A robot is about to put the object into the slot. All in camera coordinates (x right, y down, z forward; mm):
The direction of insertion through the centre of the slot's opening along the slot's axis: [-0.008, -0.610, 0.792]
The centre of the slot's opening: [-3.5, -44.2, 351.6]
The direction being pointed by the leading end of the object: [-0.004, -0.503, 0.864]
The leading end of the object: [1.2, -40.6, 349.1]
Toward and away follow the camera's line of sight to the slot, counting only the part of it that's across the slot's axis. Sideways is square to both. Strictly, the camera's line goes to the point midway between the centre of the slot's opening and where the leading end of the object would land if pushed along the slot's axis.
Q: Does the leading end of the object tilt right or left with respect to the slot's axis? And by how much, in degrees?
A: right, 0.2°

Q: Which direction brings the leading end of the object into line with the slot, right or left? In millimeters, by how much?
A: left, 4.6 mm

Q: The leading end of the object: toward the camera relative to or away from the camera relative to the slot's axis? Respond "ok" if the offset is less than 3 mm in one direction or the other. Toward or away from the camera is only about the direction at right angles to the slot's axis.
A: ok

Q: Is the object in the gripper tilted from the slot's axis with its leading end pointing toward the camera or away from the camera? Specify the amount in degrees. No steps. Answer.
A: away, 7.4°
